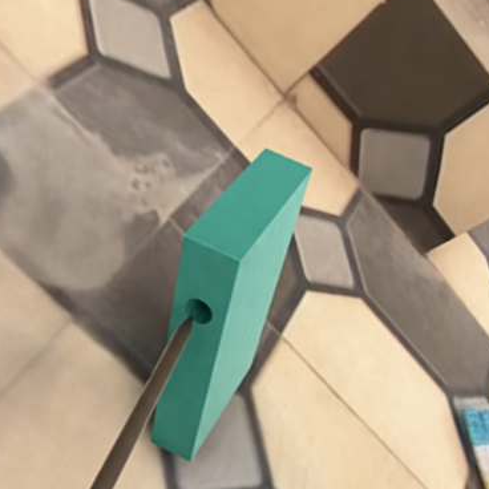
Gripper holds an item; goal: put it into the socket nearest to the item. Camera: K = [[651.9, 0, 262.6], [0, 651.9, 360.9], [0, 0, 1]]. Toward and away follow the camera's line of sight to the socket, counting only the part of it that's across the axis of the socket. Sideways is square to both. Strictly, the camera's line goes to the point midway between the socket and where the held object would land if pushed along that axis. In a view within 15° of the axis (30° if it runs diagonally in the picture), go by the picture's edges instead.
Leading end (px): x=191, y=316
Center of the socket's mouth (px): x=198, y=311
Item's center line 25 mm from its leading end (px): x=165, y=367
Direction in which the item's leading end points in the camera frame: [0.18, -0.58, 0.80]
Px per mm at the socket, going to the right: 3.4
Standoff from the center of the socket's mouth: 3.6 mm
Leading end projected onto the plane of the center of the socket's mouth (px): x=197, y=309

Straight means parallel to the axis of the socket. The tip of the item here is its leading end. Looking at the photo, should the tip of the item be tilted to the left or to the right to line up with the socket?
To the right.

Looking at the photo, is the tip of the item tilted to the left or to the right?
To the left.

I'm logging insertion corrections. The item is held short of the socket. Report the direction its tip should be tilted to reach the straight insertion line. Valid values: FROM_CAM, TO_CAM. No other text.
TO_CAM

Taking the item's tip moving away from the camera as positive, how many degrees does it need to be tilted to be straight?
-12°
